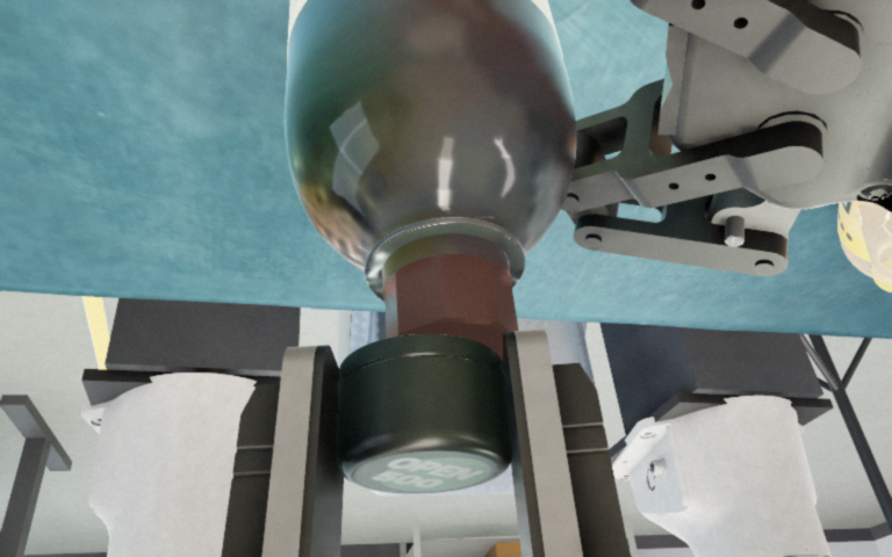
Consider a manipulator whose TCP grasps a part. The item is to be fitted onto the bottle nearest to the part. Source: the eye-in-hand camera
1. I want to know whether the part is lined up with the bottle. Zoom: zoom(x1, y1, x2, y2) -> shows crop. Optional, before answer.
zoom(260, 240, 560, 540)
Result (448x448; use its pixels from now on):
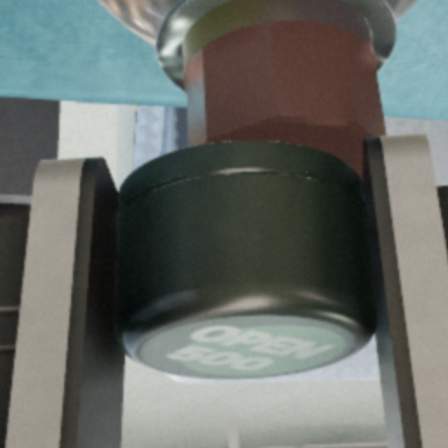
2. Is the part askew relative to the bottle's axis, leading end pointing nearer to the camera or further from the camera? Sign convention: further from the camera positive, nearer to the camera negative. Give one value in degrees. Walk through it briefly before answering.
Leading end at (241, 194)
10 mm back along its center line: (244, 273)
If it were straight, that would be at (246, 272)
The difference has a component of 1.2 px further from the camera
At about 3.32 px/mm, that's 1.2 / 3.32 = 0.4 mm
Its tail end leans asin(0.4 / 10) = 2° that way, so its leading end points nearer to the camera
Final answer: -2
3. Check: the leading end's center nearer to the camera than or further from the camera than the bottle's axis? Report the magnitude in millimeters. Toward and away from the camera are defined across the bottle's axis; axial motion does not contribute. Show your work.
Leading end at (241, 194), bottle at (288, 166)
Gap along the axis ≈ 3.3 mm
Pushed straight on, it lands at (239, 170)
Its miss has a component of 0.5 px further from the camera
Scale that way ≈ 3.79 px/mm
Offset = 0.5 / 3.79 = 0.1 mm
Final answer: 0.1 mm further
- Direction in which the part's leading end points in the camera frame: [-0.05, -0.85, 0.52]
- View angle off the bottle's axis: 62°
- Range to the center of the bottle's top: 12.9 cm
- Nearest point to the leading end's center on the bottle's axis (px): (290, 189)
